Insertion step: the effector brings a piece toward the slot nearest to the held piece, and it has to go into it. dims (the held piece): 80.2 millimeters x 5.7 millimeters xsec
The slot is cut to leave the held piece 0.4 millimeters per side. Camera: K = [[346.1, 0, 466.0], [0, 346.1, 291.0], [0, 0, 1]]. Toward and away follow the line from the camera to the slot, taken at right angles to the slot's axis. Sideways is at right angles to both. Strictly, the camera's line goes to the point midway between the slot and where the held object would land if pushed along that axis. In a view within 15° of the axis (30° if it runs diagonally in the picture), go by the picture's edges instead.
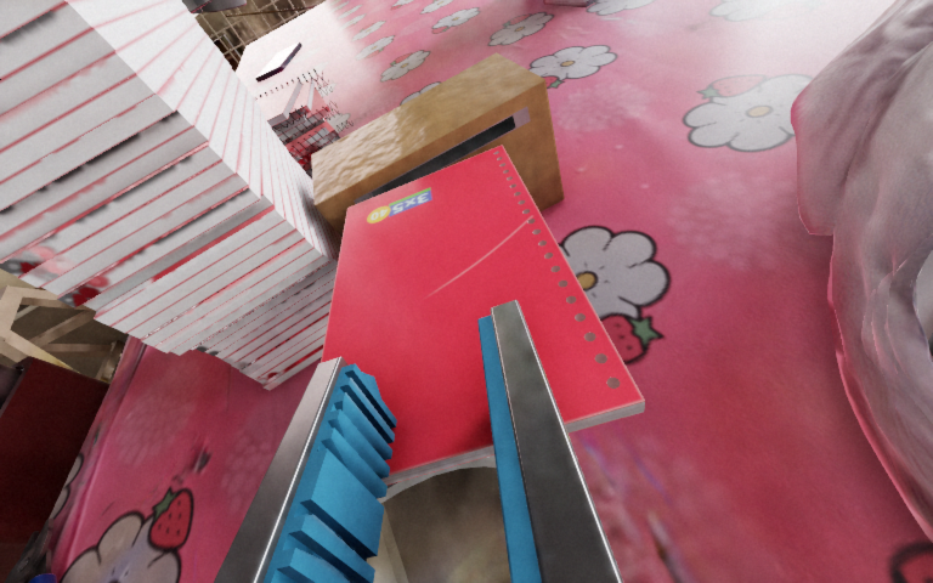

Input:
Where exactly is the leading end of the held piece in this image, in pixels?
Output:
[424, 182]
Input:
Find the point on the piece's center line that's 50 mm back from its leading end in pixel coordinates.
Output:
[433, 244]
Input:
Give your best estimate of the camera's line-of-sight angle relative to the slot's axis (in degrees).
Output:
28.2°
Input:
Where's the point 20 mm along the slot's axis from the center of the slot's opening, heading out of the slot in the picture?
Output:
[454, 178]
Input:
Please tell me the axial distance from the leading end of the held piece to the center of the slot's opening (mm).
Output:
10.6 mm
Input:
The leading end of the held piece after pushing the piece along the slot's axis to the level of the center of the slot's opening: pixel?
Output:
[419, 172]
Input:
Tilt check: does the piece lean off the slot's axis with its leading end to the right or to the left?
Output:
Right
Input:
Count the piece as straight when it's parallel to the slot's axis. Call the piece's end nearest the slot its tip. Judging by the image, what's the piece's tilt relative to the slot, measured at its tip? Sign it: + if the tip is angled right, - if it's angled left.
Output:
9.2°
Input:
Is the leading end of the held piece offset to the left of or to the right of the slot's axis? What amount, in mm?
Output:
Left, 12.8 mm
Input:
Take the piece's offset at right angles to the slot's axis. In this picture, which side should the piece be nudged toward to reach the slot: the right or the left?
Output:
It should be nudged toward the right.
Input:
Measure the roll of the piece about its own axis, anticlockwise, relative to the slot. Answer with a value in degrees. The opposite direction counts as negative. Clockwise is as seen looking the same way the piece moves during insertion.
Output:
-1.7
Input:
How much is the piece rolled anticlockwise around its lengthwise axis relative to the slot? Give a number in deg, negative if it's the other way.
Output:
-1.7
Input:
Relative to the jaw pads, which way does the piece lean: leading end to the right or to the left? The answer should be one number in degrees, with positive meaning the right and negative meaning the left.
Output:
-1.0
